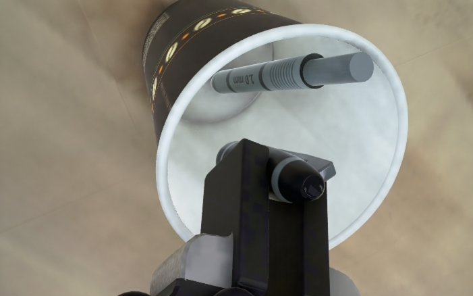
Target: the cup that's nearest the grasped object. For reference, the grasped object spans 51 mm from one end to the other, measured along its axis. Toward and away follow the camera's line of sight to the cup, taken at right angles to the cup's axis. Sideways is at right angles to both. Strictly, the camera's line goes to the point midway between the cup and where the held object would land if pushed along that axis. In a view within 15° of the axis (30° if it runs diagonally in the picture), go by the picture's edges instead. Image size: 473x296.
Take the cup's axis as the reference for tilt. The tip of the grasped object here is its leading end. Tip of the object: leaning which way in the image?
Left
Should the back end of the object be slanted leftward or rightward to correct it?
It should be slanted leftward.
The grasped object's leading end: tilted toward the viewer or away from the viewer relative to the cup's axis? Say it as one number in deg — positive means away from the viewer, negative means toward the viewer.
+16
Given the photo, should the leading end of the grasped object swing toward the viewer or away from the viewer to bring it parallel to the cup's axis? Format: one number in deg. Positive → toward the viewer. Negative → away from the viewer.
+16
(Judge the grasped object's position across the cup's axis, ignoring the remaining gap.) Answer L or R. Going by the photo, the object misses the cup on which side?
L
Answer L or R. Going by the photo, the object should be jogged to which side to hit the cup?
R
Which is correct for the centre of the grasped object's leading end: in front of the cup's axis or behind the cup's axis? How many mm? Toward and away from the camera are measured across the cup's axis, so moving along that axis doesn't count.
19.3 mm in front
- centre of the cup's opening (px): (291, 159)
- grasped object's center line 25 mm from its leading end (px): (268, 172)
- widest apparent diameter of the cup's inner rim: 255 px
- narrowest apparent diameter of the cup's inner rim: 205 px
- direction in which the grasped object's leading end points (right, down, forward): [-0.37, -0.10, 0.92]
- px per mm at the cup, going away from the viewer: 2.5
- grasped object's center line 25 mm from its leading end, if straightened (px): (264, 206)
